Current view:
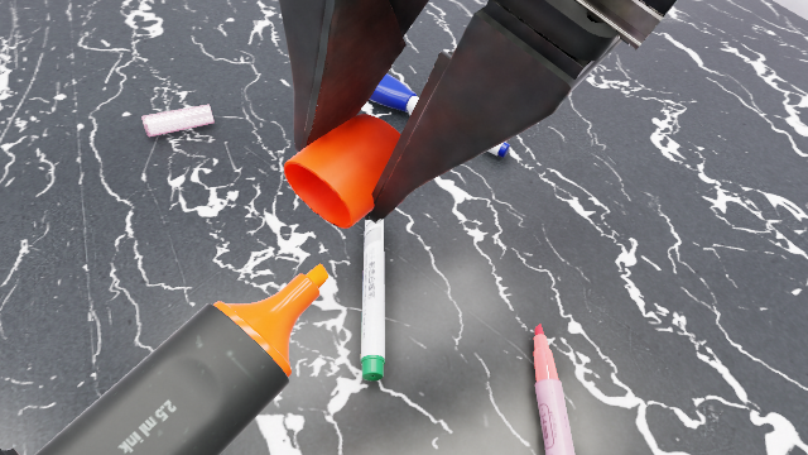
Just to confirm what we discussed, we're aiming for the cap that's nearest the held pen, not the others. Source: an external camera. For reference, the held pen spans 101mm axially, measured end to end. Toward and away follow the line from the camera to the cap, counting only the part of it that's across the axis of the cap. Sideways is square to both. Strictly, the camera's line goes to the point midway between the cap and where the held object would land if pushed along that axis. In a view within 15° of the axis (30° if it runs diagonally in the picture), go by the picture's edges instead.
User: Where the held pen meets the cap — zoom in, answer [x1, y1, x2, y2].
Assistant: [220, 130, 530, 440]
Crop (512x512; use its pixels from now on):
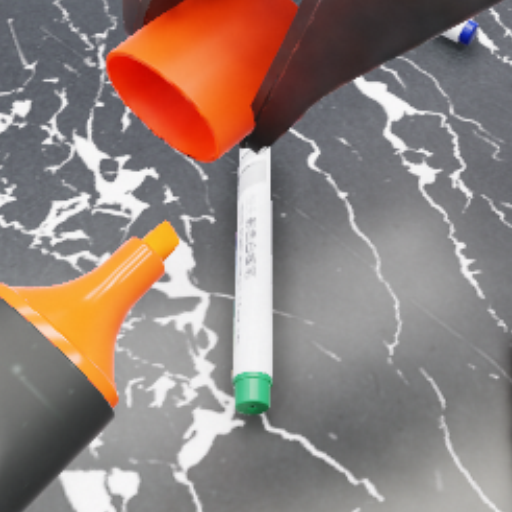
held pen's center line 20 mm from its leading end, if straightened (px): (83, 312)
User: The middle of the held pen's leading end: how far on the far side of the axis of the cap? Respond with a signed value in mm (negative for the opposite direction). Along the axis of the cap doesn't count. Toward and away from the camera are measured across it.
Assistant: -3.0
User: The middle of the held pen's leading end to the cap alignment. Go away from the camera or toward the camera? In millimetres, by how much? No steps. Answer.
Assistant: away, 3.0 mm
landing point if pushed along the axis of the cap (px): (231, 177)
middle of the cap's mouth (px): (161, 107)
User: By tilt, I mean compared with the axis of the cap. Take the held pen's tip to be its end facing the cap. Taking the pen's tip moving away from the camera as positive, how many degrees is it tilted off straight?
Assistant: -4°
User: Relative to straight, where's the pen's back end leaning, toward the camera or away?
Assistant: It's leaning away from the camera.
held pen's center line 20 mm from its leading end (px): (83, 316)
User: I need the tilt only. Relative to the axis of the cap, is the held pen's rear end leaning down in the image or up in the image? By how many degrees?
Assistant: down, 2 degrees
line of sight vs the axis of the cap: 61 degrees
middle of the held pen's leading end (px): (175, 228)
